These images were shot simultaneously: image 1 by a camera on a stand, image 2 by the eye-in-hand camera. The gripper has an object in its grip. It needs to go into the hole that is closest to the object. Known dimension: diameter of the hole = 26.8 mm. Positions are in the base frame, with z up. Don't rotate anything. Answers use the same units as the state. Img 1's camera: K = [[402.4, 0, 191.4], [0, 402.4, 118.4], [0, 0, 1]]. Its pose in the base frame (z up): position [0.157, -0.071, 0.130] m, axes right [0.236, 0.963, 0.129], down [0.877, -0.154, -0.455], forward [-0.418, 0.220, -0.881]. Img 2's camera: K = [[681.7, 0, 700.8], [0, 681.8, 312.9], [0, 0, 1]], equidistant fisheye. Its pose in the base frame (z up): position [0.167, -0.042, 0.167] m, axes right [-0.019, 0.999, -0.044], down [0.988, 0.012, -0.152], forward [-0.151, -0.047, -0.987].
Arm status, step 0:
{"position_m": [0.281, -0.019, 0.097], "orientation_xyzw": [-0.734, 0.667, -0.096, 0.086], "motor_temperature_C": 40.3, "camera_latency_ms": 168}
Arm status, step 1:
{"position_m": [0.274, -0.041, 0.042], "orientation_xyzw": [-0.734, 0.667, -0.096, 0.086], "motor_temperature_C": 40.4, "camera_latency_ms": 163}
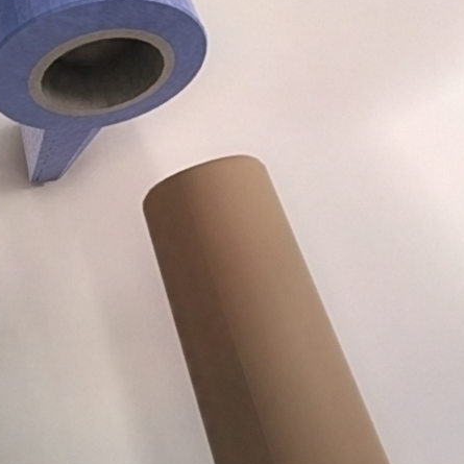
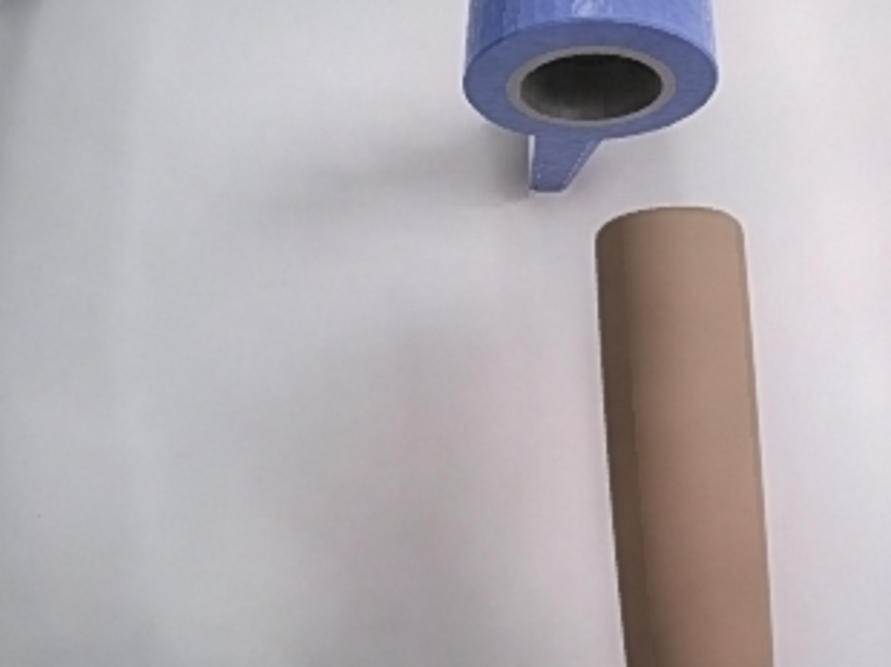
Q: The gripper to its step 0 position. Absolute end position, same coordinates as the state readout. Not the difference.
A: [0.281, -0.019, 0.097]

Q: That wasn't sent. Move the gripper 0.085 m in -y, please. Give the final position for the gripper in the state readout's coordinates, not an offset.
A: [0.274, -0.126, 0.042]
